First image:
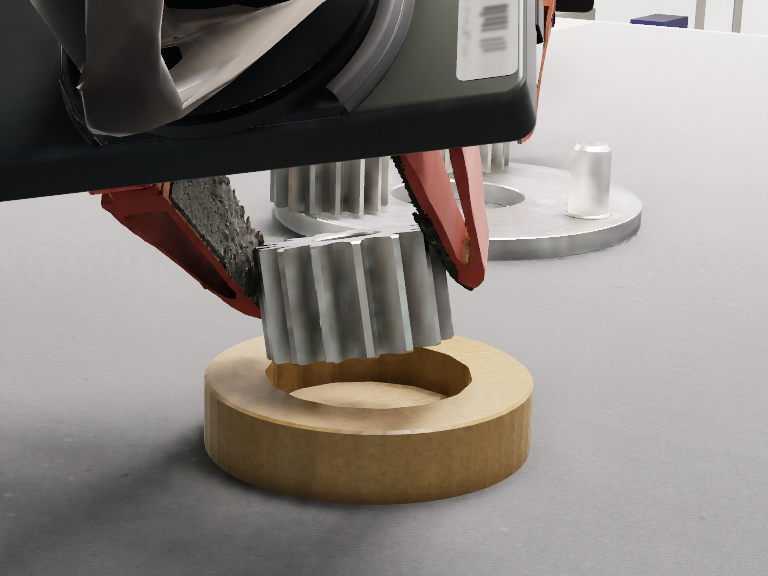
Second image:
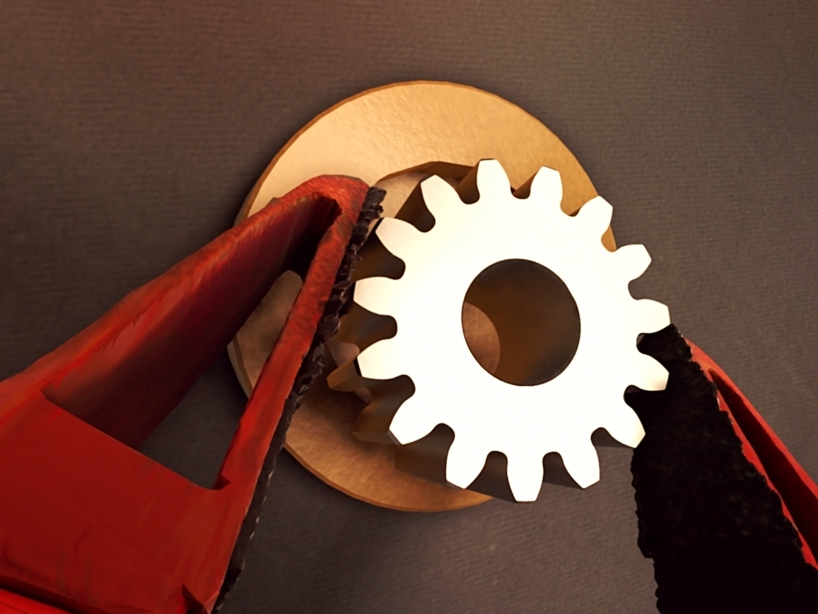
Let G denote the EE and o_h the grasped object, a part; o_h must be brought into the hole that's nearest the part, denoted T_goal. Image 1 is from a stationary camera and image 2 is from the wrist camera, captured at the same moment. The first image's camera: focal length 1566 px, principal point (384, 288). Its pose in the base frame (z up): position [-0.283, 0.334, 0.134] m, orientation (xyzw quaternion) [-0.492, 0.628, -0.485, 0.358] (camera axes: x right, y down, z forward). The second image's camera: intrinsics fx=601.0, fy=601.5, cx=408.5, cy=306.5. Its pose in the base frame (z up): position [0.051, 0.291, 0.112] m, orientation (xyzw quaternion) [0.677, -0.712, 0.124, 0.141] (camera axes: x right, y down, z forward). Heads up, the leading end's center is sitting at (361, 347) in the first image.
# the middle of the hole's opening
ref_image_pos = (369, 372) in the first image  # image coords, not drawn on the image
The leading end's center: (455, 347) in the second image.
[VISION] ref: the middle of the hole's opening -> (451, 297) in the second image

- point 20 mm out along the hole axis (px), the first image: (371, 289)
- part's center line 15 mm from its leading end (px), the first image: (352, 281)
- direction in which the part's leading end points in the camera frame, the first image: [0.13, 0.99, 0.10]
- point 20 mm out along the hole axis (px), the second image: (511, 297)
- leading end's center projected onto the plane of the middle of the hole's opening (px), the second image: (432, 343)
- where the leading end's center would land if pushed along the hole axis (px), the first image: (360, 384)

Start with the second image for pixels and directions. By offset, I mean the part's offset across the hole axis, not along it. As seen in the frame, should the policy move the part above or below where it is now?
Above

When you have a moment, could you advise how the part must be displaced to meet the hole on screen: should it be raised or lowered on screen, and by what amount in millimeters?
Raised, 8.3 mm

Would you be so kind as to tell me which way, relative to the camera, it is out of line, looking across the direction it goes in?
Toward the camera

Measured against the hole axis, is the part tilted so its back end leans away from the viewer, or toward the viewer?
toward

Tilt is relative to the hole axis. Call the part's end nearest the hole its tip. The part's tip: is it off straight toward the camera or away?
Away, by 8°.

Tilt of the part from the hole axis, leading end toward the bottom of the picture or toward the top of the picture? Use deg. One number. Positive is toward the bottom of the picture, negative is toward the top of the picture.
11

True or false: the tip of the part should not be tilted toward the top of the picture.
False

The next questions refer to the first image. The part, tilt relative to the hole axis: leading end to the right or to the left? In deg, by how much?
9° right

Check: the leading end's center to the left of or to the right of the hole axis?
left

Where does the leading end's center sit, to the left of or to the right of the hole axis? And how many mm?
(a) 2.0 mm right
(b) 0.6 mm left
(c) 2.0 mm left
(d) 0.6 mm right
c
